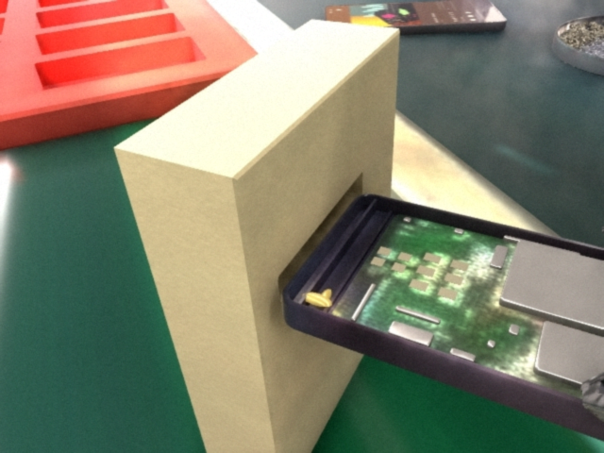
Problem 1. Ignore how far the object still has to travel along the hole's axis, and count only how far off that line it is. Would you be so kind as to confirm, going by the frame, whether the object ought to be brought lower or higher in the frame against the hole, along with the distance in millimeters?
Higher, 5.0 mm
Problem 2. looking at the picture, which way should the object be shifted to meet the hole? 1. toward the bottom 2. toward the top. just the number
2
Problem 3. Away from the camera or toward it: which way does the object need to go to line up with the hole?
away
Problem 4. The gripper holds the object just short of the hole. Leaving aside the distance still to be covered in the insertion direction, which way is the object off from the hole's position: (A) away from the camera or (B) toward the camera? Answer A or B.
B
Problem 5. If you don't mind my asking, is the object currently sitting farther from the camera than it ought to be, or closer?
closer
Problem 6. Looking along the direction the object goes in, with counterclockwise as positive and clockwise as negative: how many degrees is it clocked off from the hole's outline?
-2°
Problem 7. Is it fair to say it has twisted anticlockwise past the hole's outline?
No
